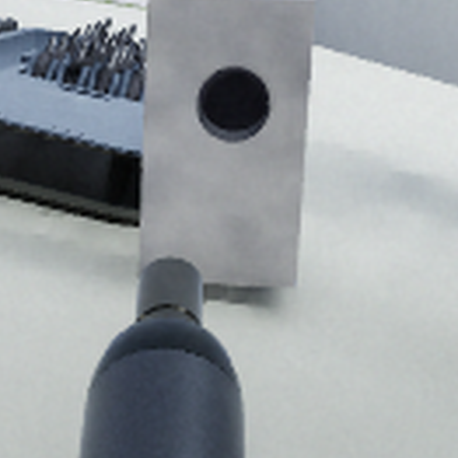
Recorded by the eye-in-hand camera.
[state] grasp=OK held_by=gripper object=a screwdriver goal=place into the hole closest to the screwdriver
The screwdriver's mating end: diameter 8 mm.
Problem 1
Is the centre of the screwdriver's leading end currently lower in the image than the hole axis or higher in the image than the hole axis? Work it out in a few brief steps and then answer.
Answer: Leading end at (170, 283), hole at (233, 104)
Gap along the axis ≈ 105.7 mm
Pushed straight in, it lands at (204, 145)
Its miss has a component of 40.8 px down in the image
Scale that way ≈ 5.51 px/mm
Offset = 40.8 / 5.51 = 7.4 mm
Answer: Lower
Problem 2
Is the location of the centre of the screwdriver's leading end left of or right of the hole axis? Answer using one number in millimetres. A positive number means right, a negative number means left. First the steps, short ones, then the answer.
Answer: Leading end at (170, 283), hole at (233, 104)
Gap along the axis ≈ 105.7 mm
Pushed straight in, it lands at (204, 145)
Its miss has a component of 27.9 px left
Scale that way ≈ 5.49 px/mm
Offset = 27.9 / 5.49 = 5.1 mm
Answer: -5.1
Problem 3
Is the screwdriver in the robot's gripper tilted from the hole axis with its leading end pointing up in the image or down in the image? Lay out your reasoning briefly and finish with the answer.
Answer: Leading end at (170, 283)
20 mm back along its center line: (165, 386)
If it were straight, that would be at (159, 329)
The difference has a component of 60.0 px down in the image
At about 9.29 px/mm, that's 60.0 / 9.29 = 6.5 mm
Its back end leans asin(6.5 / 20) = 19° that way, so its leading end points up in the image
Answer: Up
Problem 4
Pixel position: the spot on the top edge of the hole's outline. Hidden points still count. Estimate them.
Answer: (234, 66)
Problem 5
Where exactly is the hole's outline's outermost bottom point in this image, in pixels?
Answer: (232, 142)
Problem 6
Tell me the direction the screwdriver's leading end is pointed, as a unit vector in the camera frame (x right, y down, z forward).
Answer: [0.07, -0.60, 0.80]
